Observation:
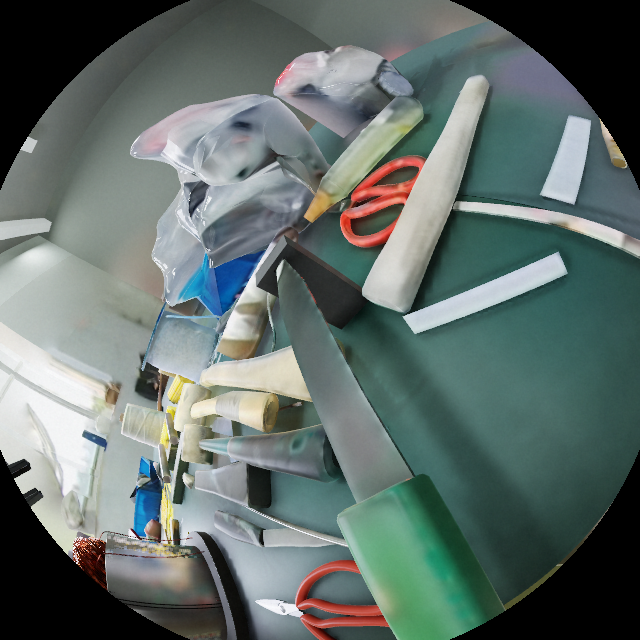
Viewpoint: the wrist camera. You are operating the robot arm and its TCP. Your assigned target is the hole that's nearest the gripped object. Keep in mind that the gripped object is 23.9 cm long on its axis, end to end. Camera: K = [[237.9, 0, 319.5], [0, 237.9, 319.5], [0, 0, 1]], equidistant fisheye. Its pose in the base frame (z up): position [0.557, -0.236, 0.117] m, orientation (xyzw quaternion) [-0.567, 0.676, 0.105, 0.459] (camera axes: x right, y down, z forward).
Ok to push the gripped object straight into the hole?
Not yet. Swing the gripped object's tail end 5° left, pivoting on its leading end. Then push it straight in.

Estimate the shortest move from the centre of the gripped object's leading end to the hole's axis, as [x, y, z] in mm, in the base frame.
[0.0, 0.0, 0.0]

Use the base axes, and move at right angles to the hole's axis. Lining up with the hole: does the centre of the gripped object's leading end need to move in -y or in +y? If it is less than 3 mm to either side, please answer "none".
none

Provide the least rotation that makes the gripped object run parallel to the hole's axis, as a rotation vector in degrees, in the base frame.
[-1, 3, -4]
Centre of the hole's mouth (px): [280, 264]
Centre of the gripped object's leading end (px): [280, 264]
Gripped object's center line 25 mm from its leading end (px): [290, 284]
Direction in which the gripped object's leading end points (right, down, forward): [-0.33, -0.59, 0.74]
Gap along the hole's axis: 0.1 mm
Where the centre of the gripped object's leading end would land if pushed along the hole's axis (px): [280, 264]
